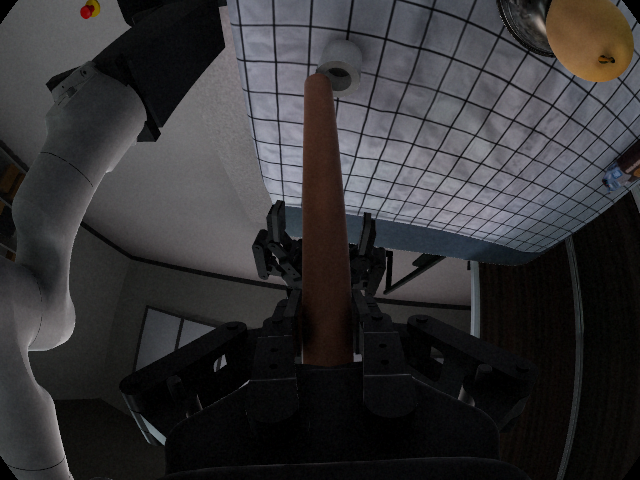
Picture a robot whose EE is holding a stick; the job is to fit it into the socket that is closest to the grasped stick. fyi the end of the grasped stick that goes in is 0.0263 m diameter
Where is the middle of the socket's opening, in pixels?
(337, 79)
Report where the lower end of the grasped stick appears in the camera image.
(317, 83)
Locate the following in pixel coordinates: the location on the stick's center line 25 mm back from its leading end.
(318, 97)
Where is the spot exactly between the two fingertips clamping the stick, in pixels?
(326, 310)
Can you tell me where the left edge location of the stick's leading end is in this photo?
(304, 82)
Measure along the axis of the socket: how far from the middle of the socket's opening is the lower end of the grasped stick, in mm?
2.7 mm
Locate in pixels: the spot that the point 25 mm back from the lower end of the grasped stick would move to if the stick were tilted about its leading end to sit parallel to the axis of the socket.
(313, 98)
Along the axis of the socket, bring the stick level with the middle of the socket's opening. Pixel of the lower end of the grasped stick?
(318, 82)
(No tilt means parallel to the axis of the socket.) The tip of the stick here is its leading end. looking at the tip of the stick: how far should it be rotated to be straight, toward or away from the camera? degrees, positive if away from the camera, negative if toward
-3°
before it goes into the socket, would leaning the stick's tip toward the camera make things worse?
no
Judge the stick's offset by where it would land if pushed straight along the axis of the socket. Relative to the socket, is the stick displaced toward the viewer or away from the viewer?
Away from the viewer
